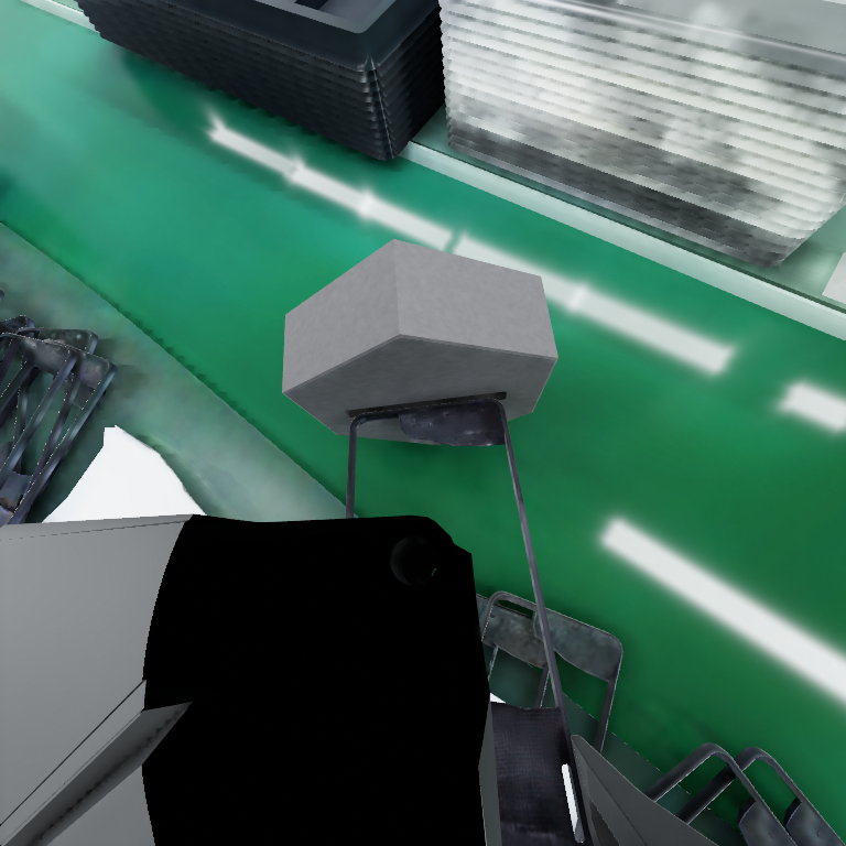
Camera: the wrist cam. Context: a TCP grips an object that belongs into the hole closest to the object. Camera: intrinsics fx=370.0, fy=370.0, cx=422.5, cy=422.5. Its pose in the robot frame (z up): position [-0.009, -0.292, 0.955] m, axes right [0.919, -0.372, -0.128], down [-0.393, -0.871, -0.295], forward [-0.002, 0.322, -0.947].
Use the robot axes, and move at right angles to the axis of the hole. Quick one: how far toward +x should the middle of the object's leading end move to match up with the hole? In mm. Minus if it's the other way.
0
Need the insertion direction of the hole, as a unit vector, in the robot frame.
[0.30, 0.95, 0.00]
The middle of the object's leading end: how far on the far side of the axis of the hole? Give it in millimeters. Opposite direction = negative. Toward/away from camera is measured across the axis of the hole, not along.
0
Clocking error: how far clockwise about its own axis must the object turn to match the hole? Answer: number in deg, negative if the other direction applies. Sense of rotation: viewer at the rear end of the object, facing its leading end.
-1
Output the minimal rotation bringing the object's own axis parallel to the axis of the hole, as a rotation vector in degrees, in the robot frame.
[13, -4, -1]
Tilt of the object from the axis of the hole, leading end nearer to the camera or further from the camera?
Further
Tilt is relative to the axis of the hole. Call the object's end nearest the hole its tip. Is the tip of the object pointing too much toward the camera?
No
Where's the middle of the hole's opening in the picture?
(425, 405)
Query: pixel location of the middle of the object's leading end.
(425, 408)
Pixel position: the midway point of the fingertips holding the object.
(451, 760)
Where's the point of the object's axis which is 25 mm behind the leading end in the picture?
(428, 451)
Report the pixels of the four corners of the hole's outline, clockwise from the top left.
(343, 410), (507, 391), (505, 399), (350, 417)
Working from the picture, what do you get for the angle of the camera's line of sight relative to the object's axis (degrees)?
57 degrees
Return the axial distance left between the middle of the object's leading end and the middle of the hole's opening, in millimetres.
2 mm
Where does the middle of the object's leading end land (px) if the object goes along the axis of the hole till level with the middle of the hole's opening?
(425, 405)
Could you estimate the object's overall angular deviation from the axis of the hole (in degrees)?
13 degrees
